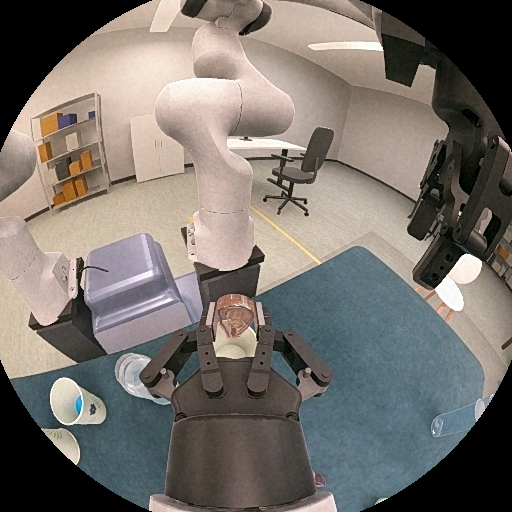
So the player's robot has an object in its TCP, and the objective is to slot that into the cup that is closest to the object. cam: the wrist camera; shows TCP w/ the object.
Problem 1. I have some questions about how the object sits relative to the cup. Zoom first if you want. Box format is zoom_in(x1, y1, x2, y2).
zoom_in(170, 300, 280, 410)
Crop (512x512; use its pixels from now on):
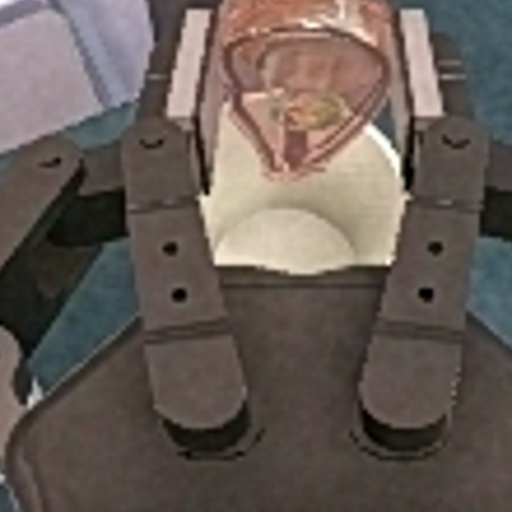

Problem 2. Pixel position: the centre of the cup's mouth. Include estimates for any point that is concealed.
[282, 201]

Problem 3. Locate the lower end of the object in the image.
[282, 166]

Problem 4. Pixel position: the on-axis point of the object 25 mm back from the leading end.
[287, 128]

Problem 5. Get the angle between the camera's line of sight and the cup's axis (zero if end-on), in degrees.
22 degrees

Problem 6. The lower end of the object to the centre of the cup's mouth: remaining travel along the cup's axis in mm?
Can't tell exactly at this size: about 9 to 37 mm. A closer look would settle it.

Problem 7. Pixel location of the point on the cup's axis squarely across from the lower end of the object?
[281, 183]

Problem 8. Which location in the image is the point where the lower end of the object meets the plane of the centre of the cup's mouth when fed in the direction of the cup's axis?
[283, 185]

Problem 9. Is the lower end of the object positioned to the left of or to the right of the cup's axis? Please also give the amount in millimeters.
0 mm

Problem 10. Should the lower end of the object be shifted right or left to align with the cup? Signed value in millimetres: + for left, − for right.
0

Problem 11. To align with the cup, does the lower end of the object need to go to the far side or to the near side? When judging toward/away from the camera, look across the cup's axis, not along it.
near side

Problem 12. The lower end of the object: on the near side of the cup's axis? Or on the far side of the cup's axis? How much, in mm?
far side, 5 mm

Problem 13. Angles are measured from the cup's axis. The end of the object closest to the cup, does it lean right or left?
It leans left.

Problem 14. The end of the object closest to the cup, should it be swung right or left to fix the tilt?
It should be swung right.
